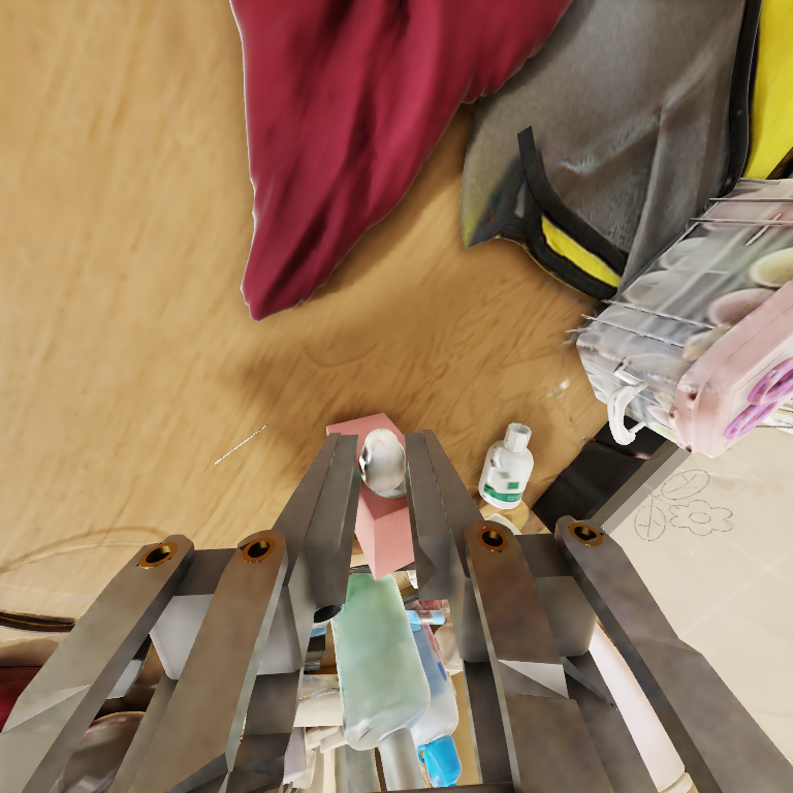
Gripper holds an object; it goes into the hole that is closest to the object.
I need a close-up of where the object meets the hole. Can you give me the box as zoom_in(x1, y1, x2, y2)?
zoom_in(320, 370, 460, 510)
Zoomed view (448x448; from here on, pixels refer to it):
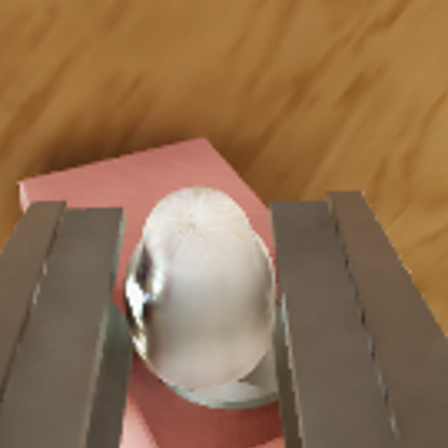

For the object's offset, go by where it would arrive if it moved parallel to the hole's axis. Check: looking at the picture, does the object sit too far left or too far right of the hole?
Too far left

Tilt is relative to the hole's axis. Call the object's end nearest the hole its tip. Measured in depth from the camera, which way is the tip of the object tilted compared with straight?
Away from the camera

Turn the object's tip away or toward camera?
toward

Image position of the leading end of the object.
(202, 323)

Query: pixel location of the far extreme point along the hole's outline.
(233, 294)

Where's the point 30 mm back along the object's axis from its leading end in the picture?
(200, 226)

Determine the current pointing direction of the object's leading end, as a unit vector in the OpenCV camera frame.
[-0.03, 0.57, 0.82]

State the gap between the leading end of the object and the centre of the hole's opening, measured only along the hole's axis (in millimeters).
4 mm

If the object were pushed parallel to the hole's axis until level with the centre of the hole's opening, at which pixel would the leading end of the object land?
(202, 345)
